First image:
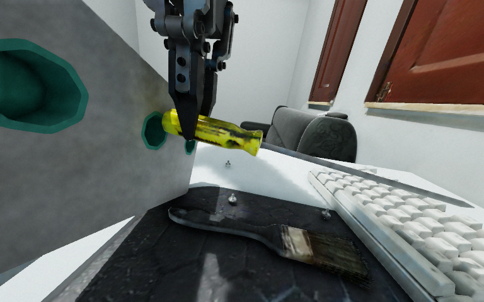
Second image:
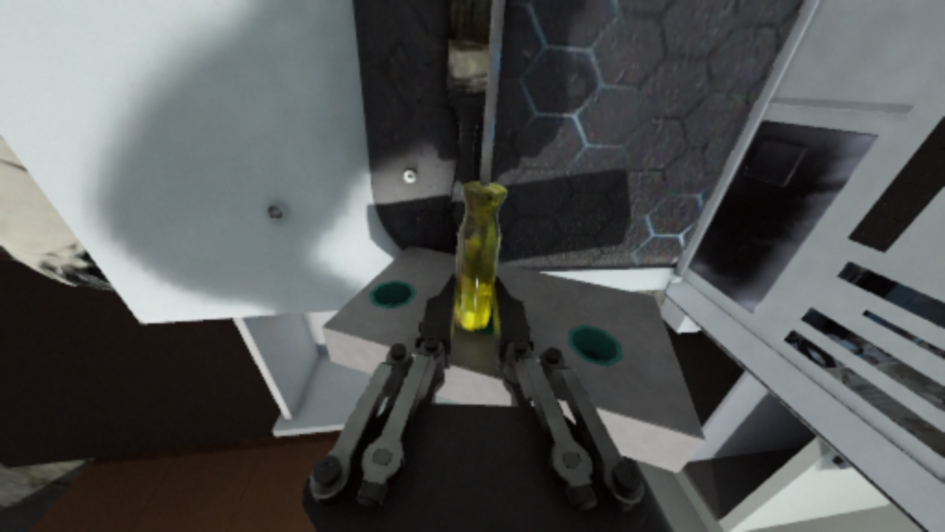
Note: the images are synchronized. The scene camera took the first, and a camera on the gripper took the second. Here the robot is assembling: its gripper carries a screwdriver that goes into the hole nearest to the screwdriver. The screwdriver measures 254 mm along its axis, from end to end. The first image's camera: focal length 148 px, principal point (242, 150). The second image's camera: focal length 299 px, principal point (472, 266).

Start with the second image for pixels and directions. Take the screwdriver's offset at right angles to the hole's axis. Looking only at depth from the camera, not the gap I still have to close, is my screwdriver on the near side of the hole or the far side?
It's on the near side.
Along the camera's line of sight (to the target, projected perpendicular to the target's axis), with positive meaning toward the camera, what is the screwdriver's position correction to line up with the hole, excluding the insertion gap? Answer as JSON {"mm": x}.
{"mm": -10.6}
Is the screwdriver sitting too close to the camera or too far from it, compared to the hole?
Too close
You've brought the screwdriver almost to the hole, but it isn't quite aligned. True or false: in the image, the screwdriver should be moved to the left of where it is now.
False
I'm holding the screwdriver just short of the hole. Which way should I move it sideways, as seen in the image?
Right.
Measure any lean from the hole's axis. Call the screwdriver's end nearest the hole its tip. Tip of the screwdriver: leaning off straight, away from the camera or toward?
Toward
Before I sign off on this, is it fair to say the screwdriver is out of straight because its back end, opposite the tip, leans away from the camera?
Yes
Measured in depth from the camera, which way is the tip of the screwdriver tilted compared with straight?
Toward the camera
